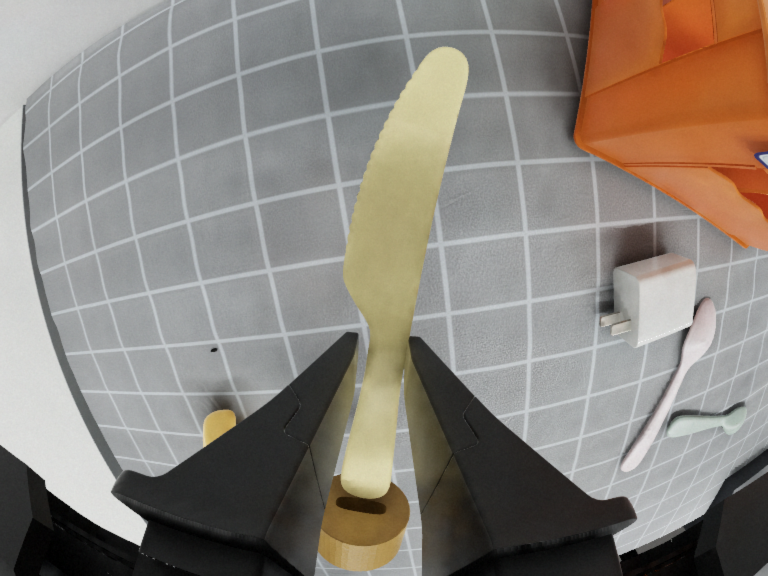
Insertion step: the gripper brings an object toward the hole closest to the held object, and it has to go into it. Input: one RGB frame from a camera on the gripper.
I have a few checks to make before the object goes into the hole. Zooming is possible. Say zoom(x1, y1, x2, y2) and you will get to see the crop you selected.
zoom(250, 320, 460, 530)
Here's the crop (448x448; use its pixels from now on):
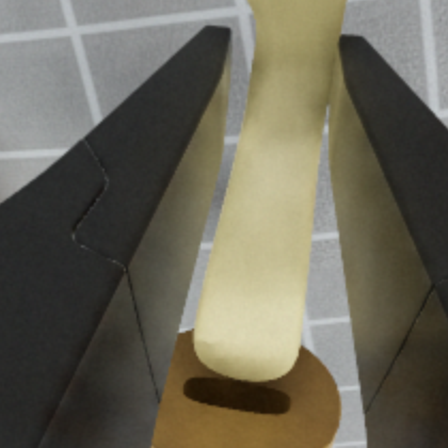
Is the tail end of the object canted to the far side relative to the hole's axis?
No
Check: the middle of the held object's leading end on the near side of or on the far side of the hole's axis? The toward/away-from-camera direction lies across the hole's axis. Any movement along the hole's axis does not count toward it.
Far side
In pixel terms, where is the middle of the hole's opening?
[237, 395]
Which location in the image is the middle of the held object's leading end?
[241, 375]
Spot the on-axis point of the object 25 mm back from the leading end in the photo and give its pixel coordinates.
[250, 313]
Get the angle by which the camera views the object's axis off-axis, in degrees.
31
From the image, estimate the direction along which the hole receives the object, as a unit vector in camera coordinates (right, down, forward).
[-0.12, 0.96, 0.27]
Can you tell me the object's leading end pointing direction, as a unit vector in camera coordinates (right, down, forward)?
[-0.12, 0.91, 0.40]
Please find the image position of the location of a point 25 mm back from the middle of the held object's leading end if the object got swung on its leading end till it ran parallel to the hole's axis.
[251, 301]
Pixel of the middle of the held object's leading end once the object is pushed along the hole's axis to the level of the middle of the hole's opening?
[240, 382]
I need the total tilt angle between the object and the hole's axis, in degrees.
8
